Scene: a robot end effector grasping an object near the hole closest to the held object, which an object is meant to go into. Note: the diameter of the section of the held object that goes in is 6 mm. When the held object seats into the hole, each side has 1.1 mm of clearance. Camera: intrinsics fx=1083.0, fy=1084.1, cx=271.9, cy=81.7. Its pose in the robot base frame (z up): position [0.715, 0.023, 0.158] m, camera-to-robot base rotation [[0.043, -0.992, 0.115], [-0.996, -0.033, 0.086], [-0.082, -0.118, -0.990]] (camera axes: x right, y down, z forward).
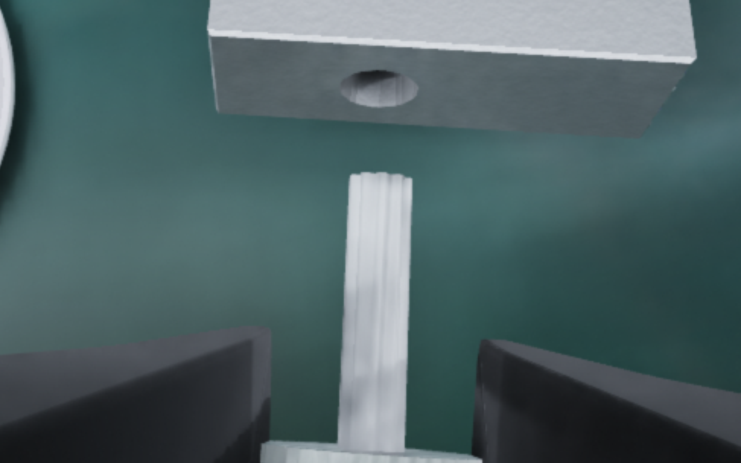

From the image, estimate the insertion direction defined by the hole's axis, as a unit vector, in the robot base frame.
[0.93, 0.00, -0.37]
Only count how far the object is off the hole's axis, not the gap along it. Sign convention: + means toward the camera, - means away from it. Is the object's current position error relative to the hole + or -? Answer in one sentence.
The error is +.
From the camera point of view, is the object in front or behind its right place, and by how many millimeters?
In front, 4.5 mm
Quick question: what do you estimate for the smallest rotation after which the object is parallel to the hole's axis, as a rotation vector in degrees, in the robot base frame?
[0, 12, 0]
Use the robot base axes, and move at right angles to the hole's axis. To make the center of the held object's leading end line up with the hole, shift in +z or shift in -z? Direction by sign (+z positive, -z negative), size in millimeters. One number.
-4.2
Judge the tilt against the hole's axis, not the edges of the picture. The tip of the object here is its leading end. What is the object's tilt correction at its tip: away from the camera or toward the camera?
The tip needs 12° away from the camera.
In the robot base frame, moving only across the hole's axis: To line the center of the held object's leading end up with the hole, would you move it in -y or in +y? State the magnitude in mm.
+y, 0.4 mm
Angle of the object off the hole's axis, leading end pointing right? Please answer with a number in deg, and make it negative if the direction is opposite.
1
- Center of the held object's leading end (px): (380, 178)
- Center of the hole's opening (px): (378, 89)
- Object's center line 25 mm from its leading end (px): (370, 456)
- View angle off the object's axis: 78 deg
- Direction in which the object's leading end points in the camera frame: [0.06, -0.96, 0.28]
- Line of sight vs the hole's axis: 62 deg
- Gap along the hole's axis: 12.0 mm
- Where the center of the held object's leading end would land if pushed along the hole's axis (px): (383, 68)
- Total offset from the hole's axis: 4.5 mm
